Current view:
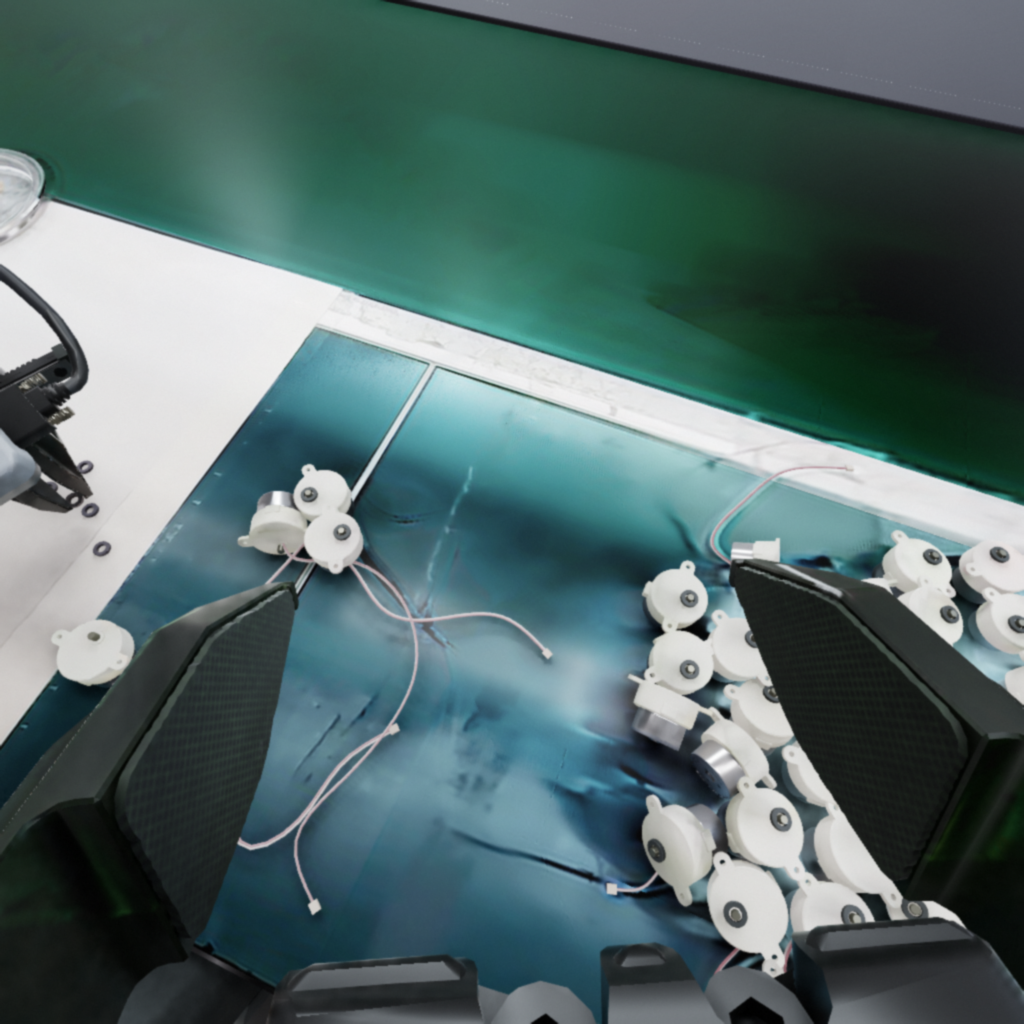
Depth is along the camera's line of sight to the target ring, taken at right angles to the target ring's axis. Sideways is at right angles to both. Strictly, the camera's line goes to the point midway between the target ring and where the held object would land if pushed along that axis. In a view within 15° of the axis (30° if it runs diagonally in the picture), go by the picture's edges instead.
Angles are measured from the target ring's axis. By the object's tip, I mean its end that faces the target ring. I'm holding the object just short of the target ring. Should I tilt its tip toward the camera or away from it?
Toward the camera.
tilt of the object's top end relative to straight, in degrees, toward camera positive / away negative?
+7°
